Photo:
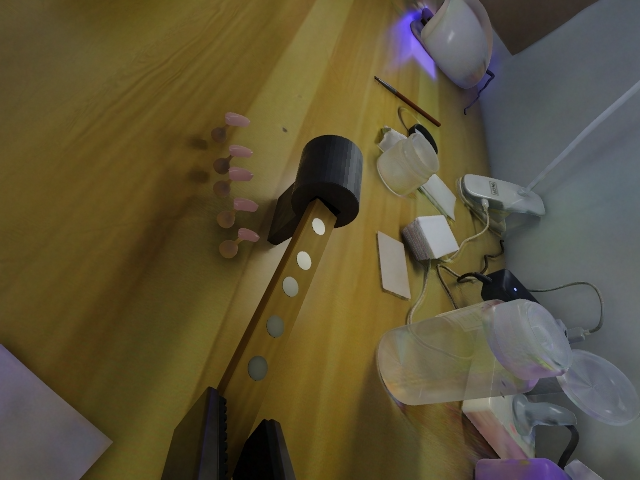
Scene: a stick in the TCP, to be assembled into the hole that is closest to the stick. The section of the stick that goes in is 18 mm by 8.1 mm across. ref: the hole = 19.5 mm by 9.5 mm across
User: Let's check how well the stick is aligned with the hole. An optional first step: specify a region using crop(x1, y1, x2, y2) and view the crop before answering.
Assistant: crop(240, 140, 400, 300)
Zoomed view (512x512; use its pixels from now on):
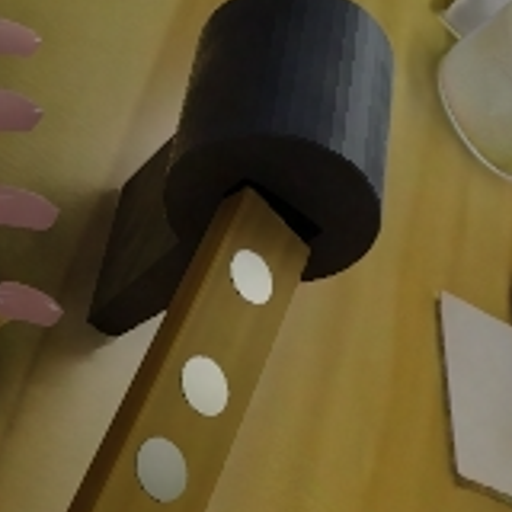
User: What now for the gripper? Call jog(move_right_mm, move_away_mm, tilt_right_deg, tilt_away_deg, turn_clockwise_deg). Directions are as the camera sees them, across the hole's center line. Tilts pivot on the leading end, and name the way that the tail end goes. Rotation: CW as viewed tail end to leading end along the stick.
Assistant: jog(0.3, -0.2, 11, 4, -5)
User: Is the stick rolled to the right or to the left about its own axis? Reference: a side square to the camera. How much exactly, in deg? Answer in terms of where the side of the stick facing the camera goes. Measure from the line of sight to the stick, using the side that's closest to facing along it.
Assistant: right, 29 degrees
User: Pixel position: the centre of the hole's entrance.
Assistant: (270, 214)
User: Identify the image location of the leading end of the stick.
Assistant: (267, 224)
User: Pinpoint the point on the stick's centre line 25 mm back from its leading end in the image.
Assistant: (223, 320)
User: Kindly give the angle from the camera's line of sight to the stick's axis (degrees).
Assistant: 46 degrees
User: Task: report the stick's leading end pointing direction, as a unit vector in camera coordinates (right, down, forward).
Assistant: [0.30, -0.71, 0.64]
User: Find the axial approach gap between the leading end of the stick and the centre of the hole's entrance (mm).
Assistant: 2.3 mm
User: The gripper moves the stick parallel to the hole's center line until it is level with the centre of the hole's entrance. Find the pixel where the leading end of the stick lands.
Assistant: (269, 215)
